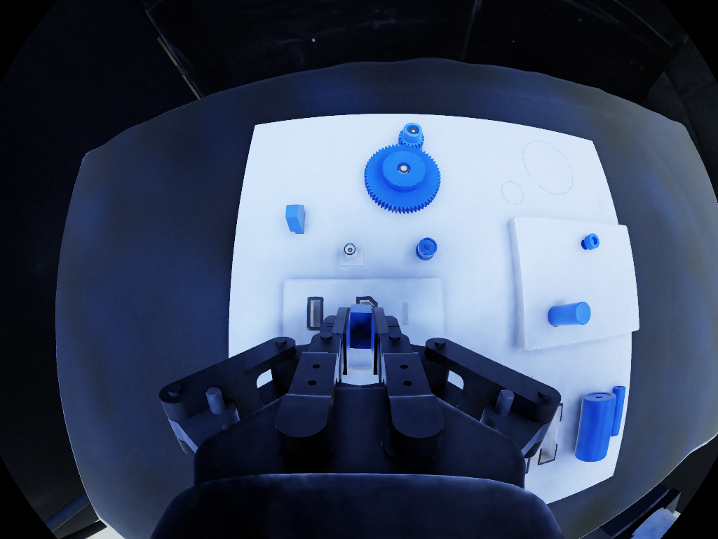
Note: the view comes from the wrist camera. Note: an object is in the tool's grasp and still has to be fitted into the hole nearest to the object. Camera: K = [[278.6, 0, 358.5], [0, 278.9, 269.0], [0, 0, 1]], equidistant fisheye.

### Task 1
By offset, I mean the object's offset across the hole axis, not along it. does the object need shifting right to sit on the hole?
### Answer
yes
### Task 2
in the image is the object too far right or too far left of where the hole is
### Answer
too far left
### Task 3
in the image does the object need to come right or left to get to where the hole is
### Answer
right
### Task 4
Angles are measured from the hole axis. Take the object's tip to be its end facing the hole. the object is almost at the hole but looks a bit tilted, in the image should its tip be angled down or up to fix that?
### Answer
its tip should be angled down.
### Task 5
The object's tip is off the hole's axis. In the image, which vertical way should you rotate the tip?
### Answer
Down
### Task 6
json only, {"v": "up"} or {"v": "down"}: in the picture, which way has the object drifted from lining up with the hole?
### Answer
{"v": "down"}
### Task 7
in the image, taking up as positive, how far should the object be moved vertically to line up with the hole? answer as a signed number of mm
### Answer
+2.7 mm
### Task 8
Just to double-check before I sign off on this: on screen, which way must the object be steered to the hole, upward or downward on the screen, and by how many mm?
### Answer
Upward, 2.7 mm
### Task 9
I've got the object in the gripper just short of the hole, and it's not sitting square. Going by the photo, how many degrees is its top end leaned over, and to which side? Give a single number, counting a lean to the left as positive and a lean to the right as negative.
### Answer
-3°
